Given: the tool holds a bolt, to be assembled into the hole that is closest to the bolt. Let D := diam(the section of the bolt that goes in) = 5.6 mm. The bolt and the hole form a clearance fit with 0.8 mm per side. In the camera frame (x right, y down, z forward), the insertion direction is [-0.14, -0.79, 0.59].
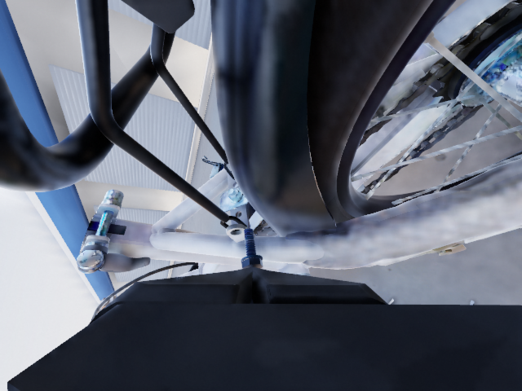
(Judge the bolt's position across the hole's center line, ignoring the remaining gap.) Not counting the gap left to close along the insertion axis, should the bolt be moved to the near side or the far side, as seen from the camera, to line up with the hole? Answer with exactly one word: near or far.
far

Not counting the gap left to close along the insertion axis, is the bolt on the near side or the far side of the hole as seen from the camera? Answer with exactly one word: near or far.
near

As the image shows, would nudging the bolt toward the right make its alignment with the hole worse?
Yes

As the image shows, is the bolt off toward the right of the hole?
Yes

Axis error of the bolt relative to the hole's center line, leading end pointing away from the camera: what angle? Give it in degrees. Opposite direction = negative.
0

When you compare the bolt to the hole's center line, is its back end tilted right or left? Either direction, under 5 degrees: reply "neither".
neither
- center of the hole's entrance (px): (236, 232)
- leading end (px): (248, 230)
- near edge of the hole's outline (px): (235, 229)
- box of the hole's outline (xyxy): [230, 229, 242, 235]
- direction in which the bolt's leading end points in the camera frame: [-0.14, -0.79, 0.60]
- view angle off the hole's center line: 63 degrees
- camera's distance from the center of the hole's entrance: 12.2 cm
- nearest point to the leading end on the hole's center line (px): (236, 235)
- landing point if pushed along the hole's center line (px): (248, 227)
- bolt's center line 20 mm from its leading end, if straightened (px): (252, 264)
